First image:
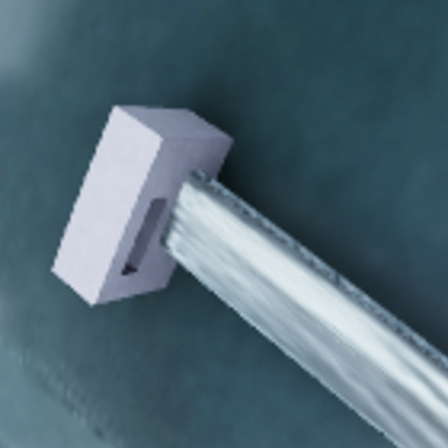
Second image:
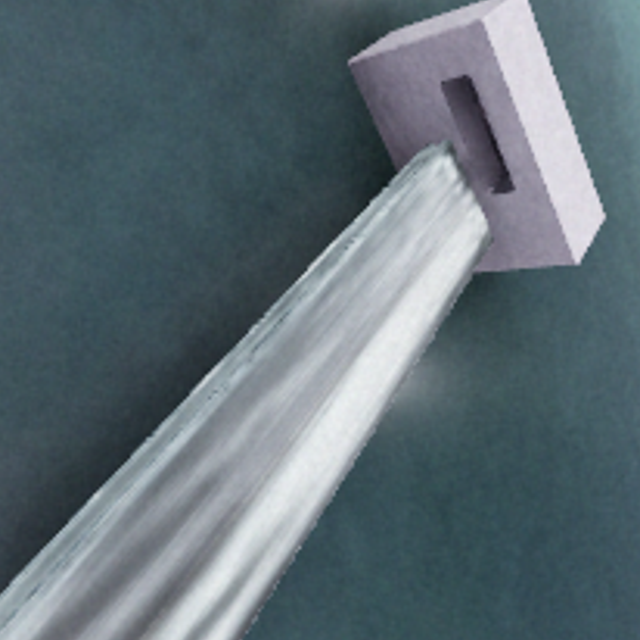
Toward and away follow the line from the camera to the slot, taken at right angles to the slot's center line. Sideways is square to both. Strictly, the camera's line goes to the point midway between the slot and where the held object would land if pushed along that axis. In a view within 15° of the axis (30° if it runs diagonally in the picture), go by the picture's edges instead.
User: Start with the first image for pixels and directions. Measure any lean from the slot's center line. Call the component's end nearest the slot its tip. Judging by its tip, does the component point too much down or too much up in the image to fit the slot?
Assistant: up
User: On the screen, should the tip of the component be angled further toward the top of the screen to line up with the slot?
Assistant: No
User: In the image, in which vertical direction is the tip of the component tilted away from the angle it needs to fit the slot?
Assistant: Up
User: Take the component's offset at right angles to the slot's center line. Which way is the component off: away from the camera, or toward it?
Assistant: away
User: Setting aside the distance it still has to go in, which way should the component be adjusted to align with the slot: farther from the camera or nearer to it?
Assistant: Nearer
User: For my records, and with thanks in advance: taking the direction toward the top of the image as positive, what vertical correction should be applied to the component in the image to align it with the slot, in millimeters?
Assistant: -13.8 mm
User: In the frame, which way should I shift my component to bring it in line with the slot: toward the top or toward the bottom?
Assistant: bottom
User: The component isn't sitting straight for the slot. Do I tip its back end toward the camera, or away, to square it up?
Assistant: Away
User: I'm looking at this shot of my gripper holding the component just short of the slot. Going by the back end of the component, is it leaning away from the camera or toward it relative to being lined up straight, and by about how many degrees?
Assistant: Toward the camera, 4°
